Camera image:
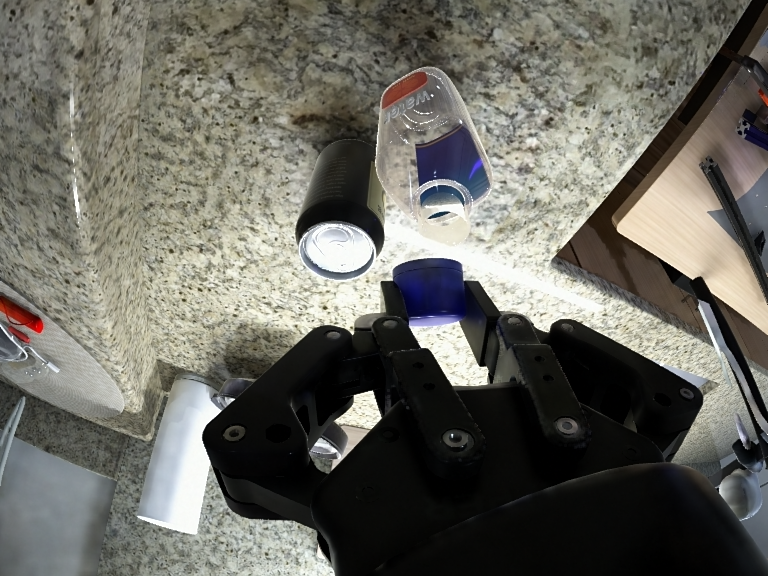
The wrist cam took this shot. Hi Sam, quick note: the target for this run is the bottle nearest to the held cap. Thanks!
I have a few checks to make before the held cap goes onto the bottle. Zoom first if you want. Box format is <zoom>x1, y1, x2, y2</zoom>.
<zoom>340, 190, 500, 350</zoom>
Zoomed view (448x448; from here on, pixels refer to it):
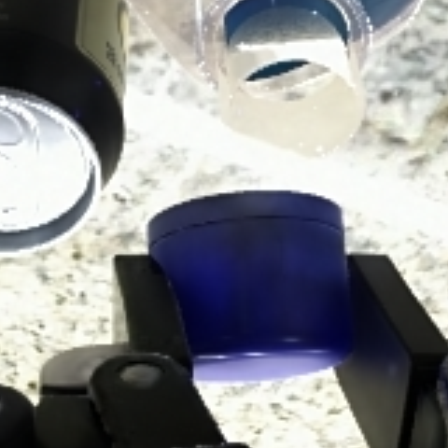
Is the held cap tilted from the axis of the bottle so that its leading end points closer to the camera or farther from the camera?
Closer
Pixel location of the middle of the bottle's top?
(293, 110)
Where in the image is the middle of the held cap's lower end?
(244, 220)
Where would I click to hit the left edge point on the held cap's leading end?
(146, 229)
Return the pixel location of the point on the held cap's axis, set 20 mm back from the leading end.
(254, 347)
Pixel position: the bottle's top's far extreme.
(298, 165)
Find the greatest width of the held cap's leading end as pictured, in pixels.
197 px
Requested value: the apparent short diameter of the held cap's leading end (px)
57 px
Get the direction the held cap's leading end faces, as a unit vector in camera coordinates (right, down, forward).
[-0.05, -0.97, 0.25]
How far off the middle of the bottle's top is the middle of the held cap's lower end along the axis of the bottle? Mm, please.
25.6 mm
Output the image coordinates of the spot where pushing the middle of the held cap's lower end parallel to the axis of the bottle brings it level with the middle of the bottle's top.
(235, 116)
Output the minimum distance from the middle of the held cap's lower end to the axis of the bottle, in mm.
10.0 mm
